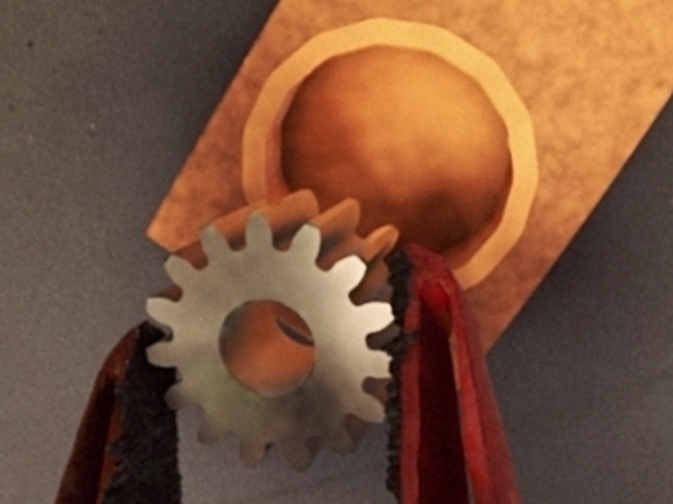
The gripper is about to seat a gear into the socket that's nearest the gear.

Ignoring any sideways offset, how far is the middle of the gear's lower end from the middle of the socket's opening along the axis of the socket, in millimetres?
Unclear from nearly end-on: about 4 to 21 mm. A side view would help.
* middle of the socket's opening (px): (387, 169)
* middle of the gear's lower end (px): (312, 306)

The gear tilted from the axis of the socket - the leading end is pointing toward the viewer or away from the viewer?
away
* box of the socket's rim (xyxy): [265, 45, 512, 287]
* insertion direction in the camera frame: [0.19, -0.23, 0.96]
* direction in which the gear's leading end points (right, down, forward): [0.31, -0.12, 0.94]

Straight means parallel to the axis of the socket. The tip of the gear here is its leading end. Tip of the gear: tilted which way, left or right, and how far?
9° to the right

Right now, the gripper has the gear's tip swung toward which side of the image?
Right

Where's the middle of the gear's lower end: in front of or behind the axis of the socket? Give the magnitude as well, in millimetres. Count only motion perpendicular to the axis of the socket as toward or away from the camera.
behind, 25 mm

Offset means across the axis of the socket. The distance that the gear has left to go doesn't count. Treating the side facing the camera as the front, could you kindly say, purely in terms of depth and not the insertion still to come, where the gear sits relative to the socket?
Behind it
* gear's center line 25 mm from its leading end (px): (267, 348)
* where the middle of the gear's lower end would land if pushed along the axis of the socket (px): (325, 275)
